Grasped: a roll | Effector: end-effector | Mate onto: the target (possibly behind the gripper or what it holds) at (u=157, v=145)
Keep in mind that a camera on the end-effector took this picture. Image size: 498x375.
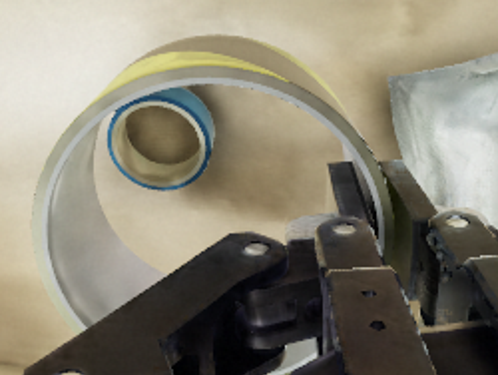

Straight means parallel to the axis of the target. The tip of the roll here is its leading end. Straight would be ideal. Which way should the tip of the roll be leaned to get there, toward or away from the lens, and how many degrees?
Toward the lens, 11°
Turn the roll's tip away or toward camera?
toward
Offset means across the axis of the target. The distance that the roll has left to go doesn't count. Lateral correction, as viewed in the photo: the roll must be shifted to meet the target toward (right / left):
Left
